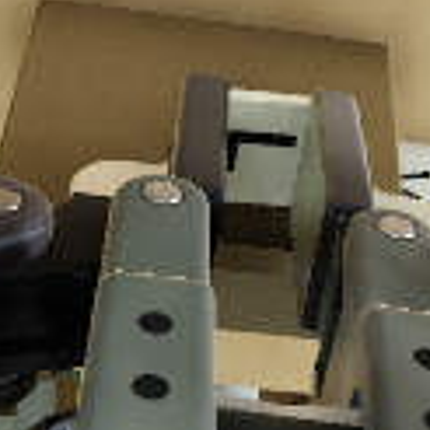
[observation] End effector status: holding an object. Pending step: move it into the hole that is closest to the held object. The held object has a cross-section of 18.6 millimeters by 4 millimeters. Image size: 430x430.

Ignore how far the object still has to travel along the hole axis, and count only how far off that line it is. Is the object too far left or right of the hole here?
left
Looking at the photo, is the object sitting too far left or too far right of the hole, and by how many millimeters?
Too far left, 4.7 mm
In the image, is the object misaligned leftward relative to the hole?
Yes
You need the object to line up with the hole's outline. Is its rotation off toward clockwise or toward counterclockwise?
It's off toward counterclockwise.
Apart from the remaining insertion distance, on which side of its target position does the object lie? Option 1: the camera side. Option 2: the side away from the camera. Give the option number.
2
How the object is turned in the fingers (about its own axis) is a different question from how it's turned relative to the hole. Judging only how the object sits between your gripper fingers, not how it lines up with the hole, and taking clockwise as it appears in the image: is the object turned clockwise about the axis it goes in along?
No
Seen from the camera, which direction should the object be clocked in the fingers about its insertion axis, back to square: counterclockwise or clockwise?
clockwise
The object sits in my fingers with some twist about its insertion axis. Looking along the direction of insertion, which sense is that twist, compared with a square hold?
Counterclockwise
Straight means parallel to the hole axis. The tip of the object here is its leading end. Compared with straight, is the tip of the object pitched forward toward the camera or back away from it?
The tip is pitched forward toward the camera.
